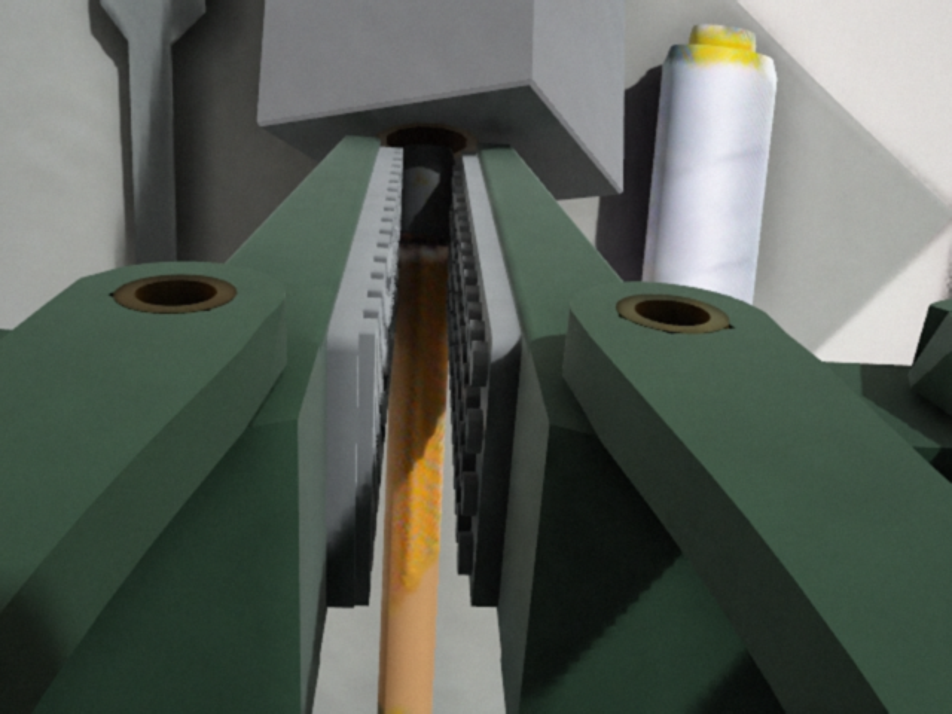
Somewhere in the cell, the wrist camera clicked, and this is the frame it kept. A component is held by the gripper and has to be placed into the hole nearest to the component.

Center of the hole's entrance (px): (427, 142)
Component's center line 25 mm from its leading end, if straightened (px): (420, 330)
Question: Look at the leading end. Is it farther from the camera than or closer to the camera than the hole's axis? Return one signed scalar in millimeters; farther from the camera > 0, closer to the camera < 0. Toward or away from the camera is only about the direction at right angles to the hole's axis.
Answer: -1.7
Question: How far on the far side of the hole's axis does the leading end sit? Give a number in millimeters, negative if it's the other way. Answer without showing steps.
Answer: -1.7
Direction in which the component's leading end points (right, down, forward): [0.05, -0.99, -0.15]
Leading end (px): (428, 146)
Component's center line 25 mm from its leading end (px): (420, 331)
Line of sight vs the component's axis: 86°
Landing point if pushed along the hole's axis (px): (428, 137)
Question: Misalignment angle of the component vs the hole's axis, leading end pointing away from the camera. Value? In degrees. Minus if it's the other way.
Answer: -17
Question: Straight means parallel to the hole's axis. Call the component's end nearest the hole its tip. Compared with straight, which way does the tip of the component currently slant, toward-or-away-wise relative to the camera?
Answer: Toward the camera
